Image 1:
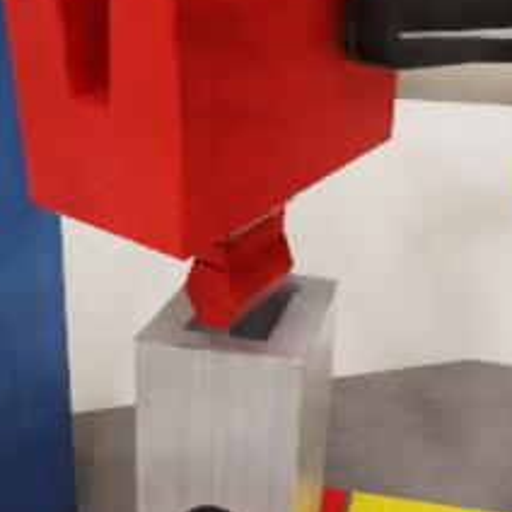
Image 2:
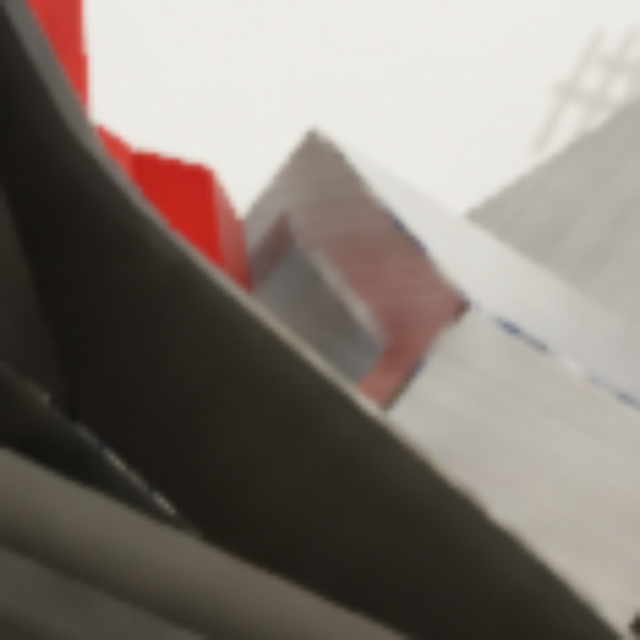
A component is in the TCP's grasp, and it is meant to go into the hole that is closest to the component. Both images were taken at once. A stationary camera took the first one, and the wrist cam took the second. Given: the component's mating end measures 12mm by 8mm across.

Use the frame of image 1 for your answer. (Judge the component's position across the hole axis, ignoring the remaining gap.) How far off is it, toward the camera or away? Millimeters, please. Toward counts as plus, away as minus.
+3.0 mm

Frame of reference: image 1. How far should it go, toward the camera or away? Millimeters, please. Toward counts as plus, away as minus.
-3.0 mm

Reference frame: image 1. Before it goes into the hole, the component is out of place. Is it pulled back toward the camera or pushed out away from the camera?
Pulled back

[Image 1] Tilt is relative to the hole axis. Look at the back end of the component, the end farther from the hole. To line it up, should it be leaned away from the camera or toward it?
Away

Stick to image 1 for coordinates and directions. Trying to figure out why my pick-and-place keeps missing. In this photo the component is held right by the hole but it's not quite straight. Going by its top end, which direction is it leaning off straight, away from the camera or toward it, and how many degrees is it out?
Toward the camera, 5°

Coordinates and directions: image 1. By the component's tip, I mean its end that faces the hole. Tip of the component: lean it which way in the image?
Left

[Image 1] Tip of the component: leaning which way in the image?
Right

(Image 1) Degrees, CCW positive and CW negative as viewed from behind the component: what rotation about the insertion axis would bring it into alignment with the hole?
20°

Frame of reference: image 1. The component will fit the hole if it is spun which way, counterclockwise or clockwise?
counterclockwise

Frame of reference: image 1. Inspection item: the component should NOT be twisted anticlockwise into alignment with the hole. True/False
False

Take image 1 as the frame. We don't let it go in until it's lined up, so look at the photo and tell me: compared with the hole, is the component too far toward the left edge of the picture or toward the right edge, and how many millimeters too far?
Toward the left edge, 0.8 mm

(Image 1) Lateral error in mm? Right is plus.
-0.8 mm

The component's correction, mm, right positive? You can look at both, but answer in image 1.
0.8 mm
